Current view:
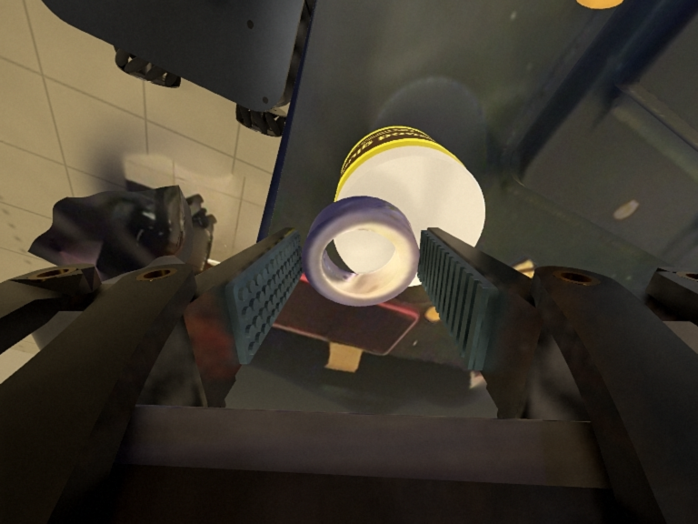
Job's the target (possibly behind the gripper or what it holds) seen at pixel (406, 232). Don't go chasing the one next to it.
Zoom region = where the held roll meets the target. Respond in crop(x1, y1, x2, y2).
crop(130, 110, 490, 470)
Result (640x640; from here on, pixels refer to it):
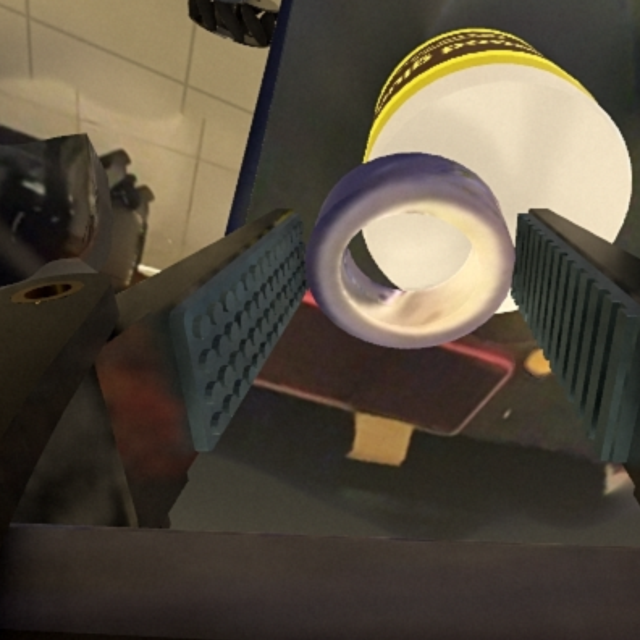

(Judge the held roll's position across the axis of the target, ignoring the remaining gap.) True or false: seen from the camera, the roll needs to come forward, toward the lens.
True

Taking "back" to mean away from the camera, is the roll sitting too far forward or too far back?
too far back

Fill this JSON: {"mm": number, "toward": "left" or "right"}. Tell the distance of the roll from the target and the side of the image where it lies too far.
{"mm": 24.1, "toward": "left"}

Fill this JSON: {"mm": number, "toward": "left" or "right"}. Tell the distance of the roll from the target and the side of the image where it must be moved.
{"mm": 24.1, "toward": "right"}

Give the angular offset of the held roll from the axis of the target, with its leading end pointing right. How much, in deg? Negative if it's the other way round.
-1

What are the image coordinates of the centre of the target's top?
[491, 217]

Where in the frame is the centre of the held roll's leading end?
[409, 241]

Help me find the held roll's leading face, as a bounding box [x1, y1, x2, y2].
[317, 151, 503, 311]

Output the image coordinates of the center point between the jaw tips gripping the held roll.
[409, 252]

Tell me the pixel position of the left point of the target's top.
[363, 237]

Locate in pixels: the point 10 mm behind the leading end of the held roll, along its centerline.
[409, 260]

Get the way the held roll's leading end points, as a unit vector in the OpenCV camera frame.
[0.03, -0.58, 0.82]

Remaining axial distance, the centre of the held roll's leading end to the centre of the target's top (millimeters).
2.0 mm

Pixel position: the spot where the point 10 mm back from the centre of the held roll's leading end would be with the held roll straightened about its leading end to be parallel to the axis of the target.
[409, 261]

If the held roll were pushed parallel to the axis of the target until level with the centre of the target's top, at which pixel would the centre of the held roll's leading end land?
[409, 238]
